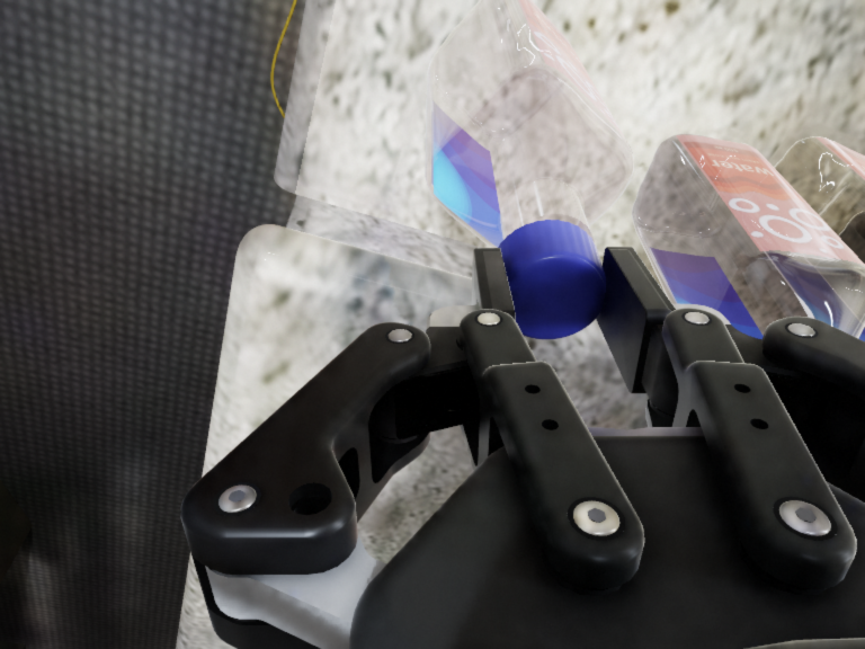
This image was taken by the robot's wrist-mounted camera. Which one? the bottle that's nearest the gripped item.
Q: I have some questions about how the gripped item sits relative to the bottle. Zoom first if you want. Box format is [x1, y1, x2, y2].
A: [460, 190, 640, 370]
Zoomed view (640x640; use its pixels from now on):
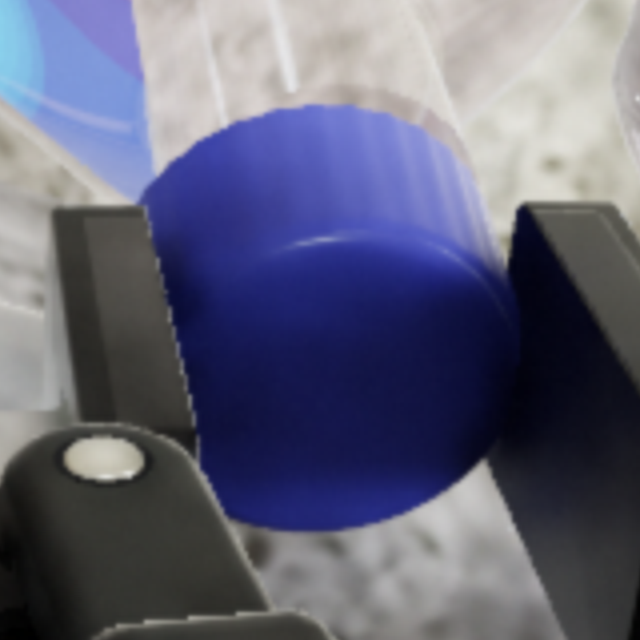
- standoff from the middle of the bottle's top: 0.0028 m
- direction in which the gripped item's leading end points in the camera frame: [0.00, -0.64, 0.77]
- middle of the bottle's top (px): x=321, y=222
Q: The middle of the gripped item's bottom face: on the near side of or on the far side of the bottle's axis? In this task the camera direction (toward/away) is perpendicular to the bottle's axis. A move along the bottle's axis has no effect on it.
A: far side
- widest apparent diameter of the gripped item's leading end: 384 px
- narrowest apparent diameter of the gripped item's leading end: 307 px
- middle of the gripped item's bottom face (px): x=301, y=269
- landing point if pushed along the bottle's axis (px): x=297, y=250
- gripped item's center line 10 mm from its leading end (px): x=319, y=342
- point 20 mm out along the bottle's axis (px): x=359, y=371
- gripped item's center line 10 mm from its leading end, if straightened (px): x=319, y=342
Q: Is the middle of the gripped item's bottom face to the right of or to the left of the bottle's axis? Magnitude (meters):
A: 0.0024 m left
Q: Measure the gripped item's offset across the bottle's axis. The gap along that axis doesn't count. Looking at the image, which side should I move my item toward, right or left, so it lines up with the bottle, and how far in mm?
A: Right, 2.4 mm
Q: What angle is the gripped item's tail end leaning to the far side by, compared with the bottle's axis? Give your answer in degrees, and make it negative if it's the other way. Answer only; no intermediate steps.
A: 0
